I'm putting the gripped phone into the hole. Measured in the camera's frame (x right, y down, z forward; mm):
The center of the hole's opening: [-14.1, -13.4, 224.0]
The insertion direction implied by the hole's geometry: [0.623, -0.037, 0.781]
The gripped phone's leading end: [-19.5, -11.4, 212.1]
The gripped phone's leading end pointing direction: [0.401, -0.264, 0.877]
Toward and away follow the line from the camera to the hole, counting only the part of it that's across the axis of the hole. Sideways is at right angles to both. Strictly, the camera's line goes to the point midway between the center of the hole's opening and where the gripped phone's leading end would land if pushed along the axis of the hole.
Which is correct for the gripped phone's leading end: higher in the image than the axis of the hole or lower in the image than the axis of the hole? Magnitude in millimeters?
lower, 1.4 mm
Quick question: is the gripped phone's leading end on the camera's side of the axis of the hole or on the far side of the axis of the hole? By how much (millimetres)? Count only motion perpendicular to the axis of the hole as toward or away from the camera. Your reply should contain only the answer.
camera's side, 3.3 mm
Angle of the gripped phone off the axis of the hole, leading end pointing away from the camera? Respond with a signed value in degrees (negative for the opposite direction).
14
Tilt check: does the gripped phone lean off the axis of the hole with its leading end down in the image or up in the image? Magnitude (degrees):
up, 13°
